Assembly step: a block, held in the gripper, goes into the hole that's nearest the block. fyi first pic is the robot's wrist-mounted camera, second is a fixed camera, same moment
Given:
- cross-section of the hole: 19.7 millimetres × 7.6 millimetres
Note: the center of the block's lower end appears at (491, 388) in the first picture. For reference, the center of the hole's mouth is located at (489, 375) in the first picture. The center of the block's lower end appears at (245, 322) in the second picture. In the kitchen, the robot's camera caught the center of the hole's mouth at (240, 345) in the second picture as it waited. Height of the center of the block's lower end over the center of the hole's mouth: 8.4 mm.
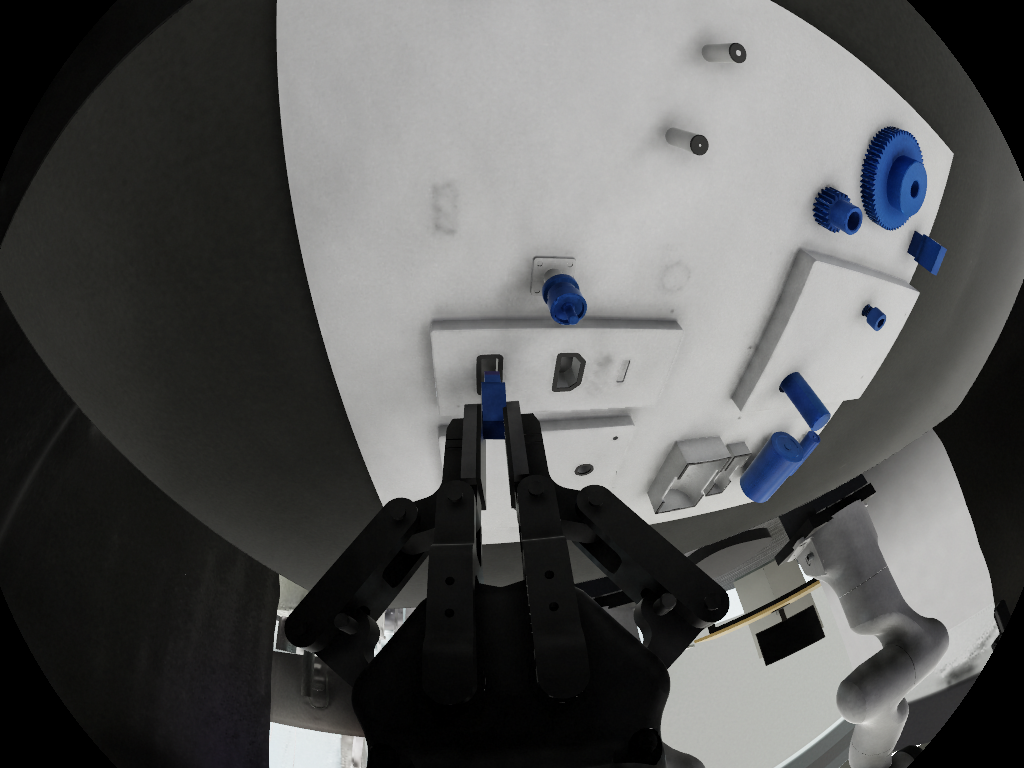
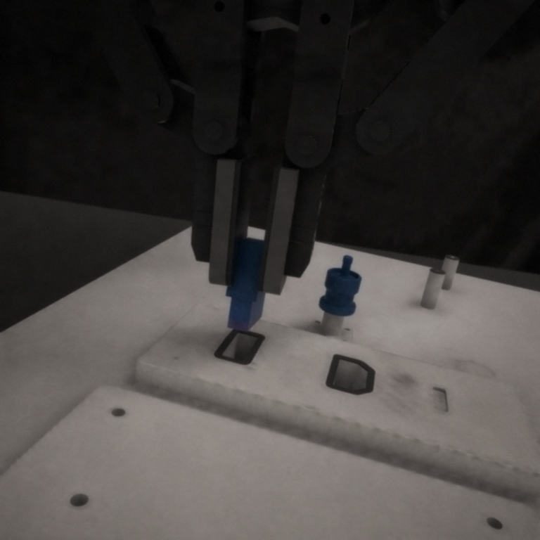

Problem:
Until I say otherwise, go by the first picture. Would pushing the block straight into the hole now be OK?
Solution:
Not yet. Tilt the block's rear end 6 degrees away from the camera, pivoting on its leading end. Then push it straight in.

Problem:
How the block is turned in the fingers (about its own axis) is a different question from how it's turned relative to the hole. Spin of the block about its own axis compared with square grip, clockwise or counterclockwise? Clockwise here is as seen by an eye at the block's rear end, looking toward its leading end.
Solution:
clockwise
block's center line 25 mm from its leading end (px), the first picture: (494, 426)
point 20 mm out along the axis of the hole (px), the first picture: (492, 407)
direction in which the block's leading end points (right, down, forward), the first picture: [-0.09, -0.59, 0.80]
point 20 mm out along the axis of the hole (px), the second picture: (250, 289)
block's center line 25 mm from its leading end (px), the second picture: (257, 247)
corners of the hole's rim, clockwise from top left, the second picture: (238, 331), (259, 336), (243, 361), (220, 355)
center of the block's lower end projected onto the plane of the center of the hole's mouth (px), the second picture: (241, 345)
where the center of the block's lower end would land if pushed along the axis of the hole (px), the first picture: (489, 375)
